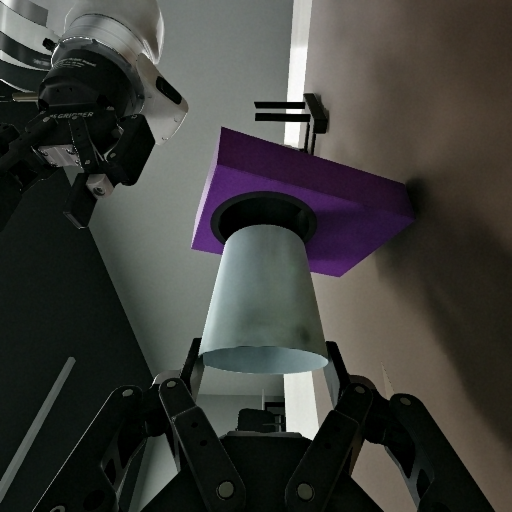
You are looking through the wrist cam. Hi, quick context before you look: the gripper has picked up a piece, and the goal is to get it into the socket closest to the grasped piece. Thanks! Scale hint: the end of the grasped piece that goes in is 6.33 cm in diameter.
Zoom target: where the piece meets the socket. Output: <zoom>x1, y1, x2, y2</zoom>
<zoom>130, 130, 440, 440</zoom>
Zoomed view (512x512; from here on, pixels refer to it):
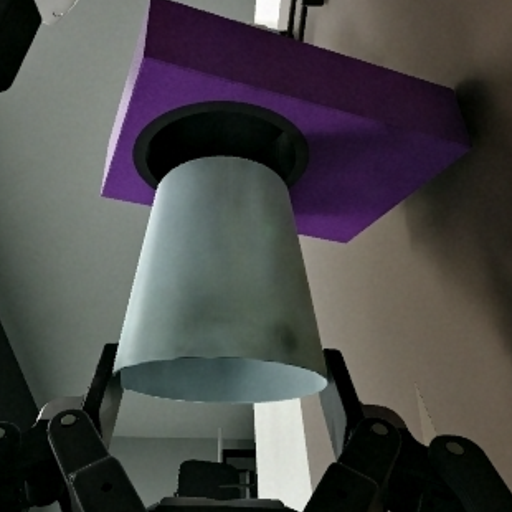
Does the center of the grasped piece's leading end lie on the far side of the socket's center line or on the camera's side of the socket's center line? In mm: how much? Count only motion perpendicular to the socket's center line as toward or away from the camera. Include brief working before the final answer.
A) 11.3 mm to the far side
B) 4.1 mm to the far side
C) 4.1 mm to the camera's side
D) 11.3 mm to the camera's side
Leading end at [222, 190], socket at [220, 162]
Gap along the axis ≈ 6.8 mm
Pushed straight in, it lands at [222, 177]
Its miss has a component of 15.0 px away from the camera
Scale that way ≈ 1.33 px/mm
Offset = 15.0 / 1.33 = 11.3 mm
So: A
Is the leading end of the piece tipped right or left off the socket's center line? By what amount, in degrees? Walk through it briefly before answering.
Leading end at [222, 190]
50 mm back along its center line: [220, 297]
If it were straight, that would be at [222, 297]
The difference has a component of 1.9 px left
At about 2.56 px/mm, that's 1.9 / 2.56 = 0.7 mm
Its tail end leans asin(0.7 / 50) = 1° that way, so its leading end points right
So: right, 1°
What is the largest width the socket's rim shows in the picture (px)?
150 px
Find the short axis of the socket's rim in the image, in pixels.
91 px
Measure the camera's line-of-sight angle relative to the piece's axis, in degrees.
57°
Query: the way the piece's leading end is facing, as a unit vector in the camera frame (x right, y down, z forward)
[0.03, -0.85, 0.52]
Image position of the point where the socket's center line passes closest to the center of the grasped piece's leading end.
[220, 175]
